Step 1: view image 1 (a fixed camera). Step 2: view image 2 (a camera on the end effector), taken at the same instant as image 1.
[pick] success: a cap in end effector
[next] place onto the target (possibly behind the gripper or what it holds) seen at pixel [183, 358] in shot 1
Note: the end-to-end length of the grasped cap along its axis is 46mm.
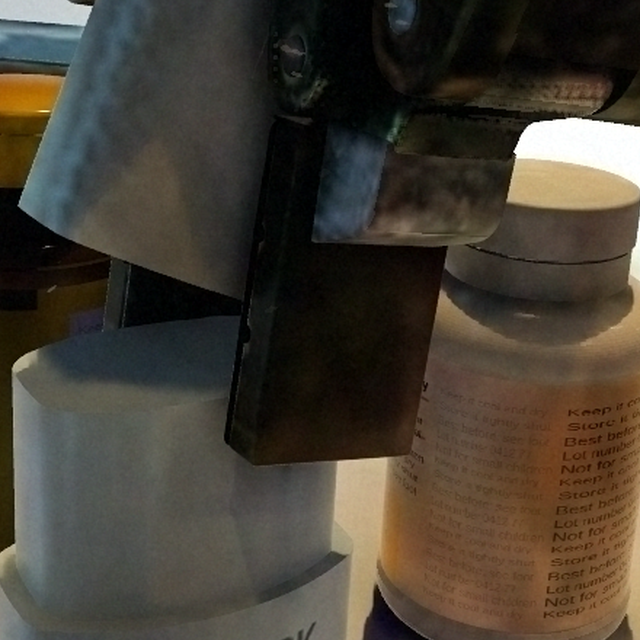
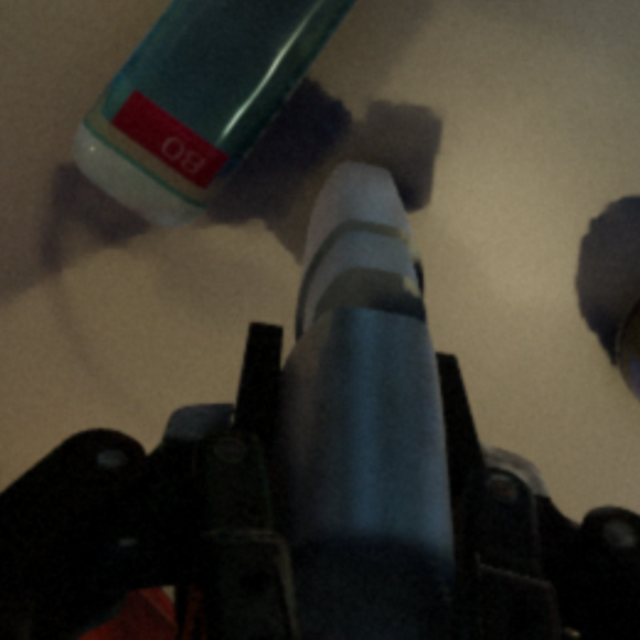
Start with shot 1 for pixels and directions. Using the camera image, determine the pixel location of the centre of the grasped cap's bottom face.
(206, 272)
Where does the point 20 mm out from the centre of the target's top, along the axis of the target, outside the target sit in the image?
(187, 201)
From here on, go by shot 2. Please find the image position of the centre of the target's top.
(362, 359)
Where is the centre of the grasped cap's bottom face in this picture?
(354, 392)
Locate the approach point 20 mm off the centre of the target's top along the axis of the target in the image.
(365, 406)
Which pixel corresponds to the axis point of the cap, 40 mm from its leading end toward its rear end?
(351, 598)
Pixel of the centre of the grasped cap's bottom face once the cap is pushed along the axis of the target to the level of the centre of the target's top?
(353, 366)
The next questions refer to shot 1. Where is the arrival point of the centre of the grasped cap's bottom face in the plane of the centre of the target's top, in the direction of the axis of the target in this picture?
(203, 360)
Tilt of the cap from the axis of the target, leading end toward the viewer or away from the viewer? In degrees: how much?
toward, 12°
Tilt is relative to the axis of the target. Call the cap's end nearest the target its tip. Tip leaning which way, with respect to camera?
Toward the camera.
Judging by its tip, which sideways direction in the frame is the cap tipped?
Left
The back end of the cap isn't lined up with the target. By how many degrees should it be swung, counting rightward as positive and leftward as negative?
-19°
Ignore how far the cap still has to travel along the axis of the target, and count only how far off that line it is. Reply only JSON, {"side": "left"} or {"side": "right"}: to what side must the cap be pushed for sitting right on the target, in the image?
{"side": "left"}
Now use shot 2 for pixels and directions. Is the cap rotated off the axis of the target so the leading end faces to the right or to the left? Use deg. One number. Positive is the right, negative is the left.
+3
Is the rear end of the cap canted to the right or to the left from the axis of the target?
left
